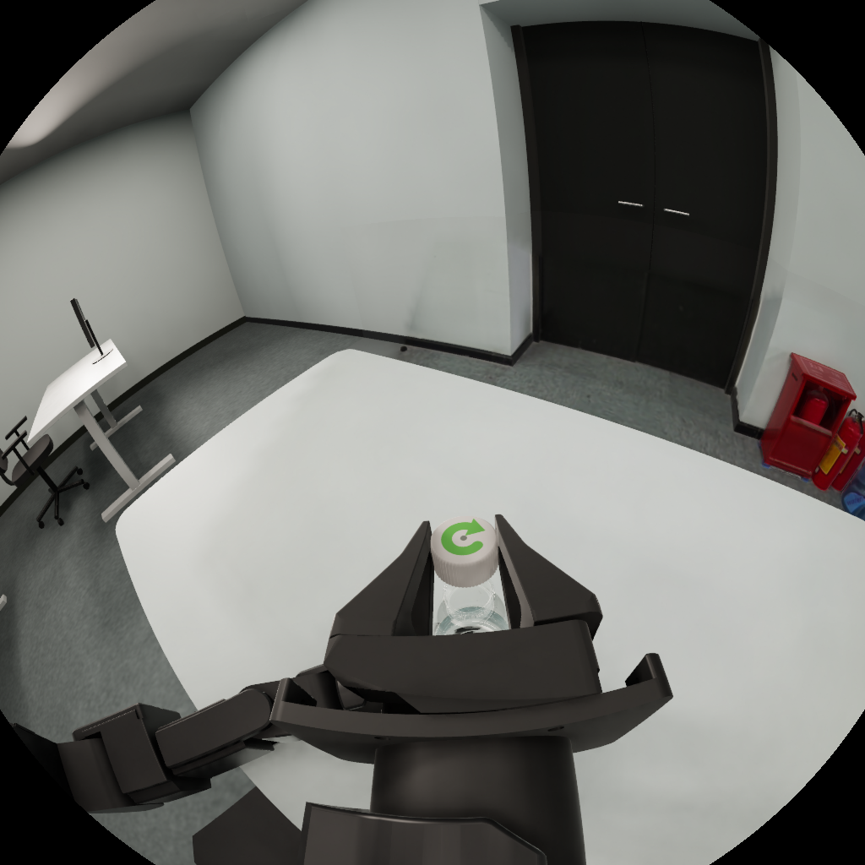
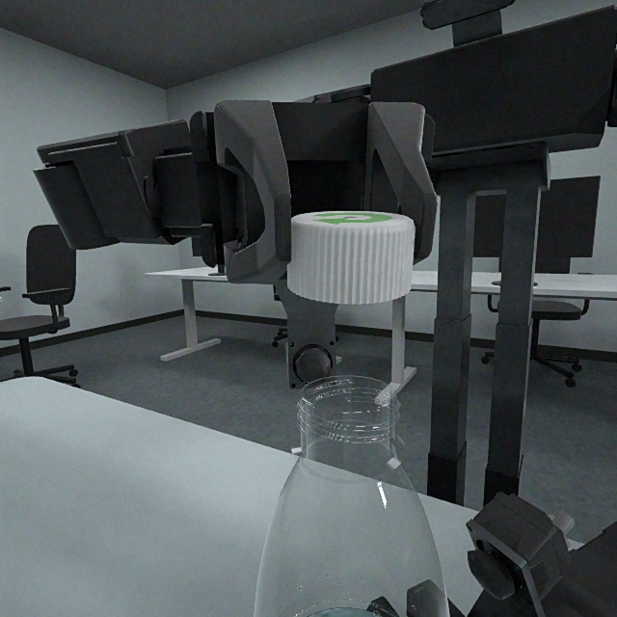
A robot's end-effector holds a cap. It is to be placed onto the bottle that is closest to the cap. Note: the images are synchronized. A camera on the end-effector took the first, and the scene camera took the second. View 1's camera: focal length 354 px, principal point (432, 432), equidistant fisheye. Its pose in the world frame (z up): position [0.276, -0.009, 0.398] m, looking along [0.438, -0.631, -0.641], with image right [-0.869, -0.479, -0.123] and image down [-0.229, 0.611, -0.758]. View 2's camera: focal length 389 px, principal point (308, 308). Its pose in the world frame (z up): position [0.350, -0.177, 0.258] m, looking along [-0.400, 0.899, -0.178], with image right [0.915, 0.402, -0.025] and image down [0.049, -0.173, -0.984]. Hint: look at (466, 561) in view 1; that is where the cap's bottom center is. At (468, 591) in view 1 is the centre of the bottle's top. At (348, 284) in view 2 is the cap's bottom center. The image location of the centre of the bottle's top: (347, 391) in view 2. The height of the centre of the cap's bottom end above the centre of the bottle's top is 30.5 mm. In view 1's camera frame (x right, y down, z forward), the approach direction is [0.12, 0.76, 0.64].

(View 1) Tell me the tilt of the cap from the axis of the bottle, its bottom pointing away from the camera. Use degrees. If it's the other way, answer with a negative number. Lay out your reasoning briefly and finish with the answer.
If it were straight, the cap would be seen about 29° from end-on
It's seen about 39° from end-on
Its rear end leans 39 - 29 = 10° farther from the camera, so its bottom points closer to the camera
Final answer: -10

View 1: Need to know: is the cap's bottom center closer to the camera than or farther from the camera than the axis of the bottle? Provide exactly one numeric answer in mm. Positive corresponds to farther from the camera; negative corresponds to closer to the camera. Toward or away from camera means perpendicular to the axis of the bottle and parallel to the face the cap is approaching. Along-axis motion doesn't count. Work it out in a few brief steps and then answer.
View 1: bottom at (466, 561), bottle at (468, 591)
View 2: bottom at (348, 284), bottle at (347, 391)
Let g be the gap along the axis, d the offset away from view 1's camera, and s the offset to the right in view 1
s ≈ 0.2 mm
In view 1 it looks 14.8 mm out along the axis: 0.41 g + 0.91 d = 14.8
In view 2 it looks 27.2 mm out along the axis: 0.93 g - 0.37 d - 0.08 s = 27.2
Solving: g = 30.3 mm, d = 2.6 mm
Final answer: 2.6

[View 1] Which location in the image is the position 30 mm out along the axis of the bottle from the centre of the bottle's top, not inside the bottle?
(466, 566)

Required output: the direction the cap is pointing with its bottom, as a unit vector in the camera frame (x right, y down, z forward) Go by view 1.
[0.12, 0.86, 0.50]

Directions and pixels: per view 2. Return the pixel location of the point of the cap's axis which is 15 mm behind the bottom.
(350, 225)

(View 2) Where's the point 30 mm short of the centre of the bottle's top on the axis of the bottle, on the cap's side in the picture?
(346, 284)

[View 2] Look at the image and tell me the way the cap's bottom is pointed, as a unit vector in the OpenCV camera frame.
[0.01, 0.94, 0.34]

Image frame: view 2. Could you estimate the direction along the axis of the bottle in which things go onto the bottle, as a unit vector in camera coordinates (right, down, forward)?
[0.03, 0.98, 0.18]

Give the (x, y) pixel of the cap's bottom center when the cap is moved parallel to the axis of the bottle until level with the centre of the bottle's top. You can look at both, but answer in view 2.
(349, 395)

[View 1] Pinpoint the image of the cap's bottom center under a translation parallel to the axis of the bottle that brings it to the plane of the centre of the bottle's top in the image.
(468, 587)
